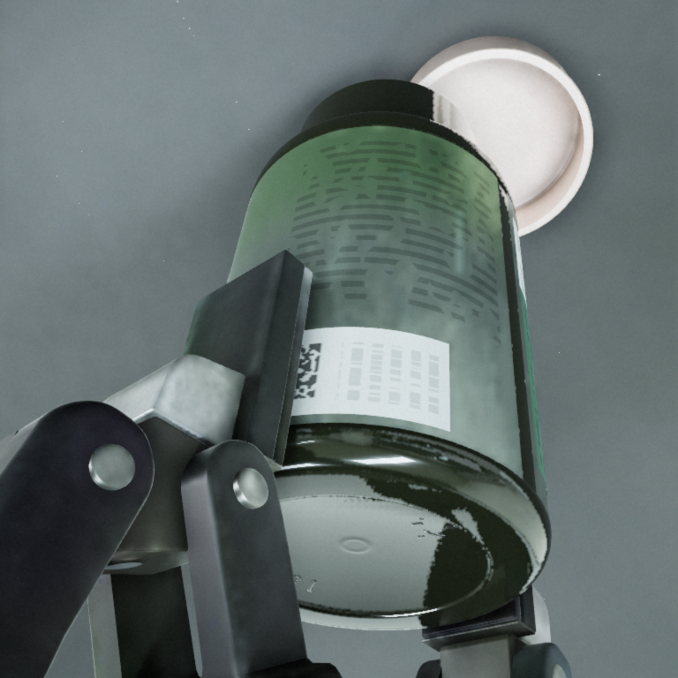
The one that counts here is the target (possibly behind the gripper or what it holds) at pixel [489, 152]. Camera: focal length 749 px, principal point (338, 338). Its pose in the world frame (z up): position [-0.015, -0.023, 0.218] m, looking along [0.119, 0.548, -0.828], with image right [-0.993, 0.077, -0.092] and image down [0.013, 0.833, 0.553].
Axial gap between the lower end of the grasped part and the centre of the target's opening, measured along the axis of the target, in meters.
0.0075 m
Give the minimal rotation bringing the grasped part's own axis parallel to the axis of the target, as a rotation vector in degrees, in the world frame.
[14, -1, 0]
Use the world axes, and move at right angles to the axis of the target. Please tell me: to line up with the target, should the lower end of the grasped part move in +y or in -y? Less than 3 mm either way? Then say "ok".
ok
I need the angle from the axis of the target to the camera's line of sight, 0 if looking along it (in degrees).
20°
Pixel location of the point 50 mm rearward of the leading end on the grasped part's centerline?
(375, 295)
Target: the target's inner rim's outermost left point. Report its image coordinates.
(398, 159)
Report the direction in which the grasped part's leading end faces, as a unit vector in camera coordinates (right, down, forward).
[0.09, -0.74, 0.66]
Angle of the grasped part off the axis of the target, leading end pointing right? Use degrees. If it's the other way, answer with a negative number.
+2
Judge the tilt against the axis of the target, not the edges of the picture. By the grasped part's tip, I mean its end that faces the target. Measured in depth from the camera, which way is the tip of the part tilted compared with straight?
Toward the camera
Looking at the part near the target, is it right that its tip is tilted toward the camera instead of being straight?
Yes
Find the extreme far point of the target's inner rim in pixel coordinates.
(490, 235)
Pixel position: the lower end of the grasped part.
(385, 161)
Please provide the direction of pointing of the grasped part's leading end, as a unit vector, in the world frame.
[-0.02, -0.25, -0.97]
